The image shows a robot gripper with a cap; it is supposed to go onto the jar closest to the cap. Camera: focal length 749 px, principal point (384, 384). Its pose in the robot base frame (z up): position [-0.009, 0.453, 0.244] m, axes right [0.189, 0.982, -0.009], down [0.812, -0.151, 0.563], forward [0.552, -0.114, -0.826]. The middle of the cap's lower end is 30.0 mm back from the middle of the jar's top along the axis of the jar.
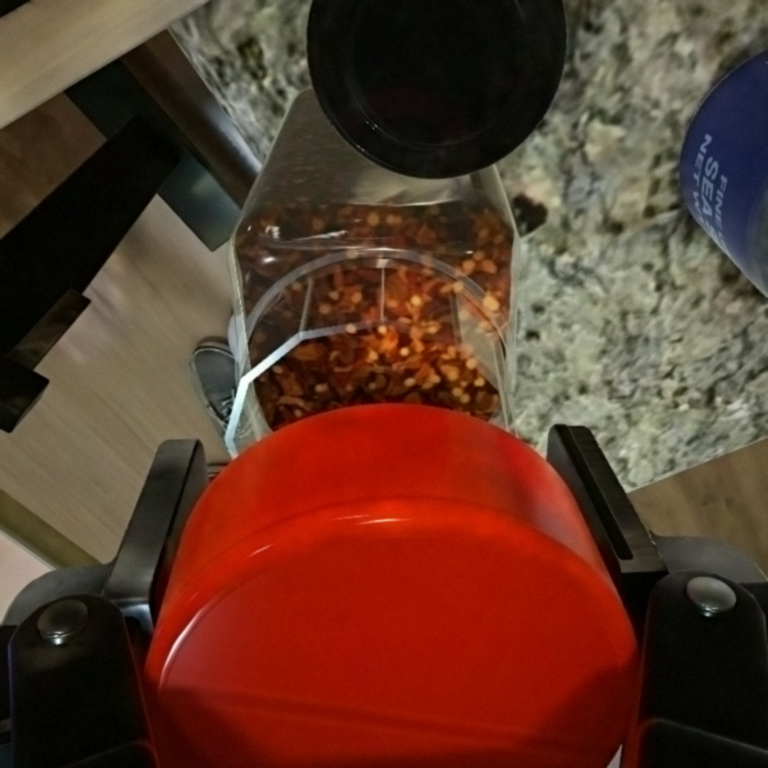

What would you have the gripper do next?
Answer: Tilt the cap's tail end 3° left and 8° away from the camera, pivoting on its leading end. Move the cap 0.0023 m left. Then slide it straight on.

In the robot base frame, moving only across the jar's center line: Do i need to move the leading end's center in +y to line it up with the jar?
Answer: No

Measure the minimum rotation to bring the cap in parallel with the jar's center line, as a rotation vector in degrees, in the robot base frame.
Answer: [5, 7, 0]

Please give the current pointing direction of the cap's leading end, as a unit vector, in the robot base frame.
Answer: [0.13, -0.08, -0.99]

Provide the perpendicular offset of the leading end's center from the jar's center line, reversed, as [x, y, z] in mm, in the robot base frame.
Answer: [-0.2, -2.3, 0.0]

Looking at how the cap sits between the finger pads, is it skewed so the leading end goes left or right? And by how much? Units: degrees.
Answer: Left, 1°

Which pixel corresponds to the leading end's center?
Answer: (384, 584)

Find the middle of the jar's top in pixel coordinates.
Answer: (372, 447)

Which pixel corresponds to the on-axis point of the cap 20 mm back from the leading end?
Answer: (393, 704)

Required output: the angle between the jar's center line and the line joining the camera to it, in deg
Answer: 39°

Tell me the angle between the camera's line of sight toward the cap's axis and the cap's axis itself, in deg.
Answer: 41°

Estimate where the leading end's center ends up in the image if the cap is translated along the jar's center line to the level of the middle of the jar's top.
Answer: (386, 446)
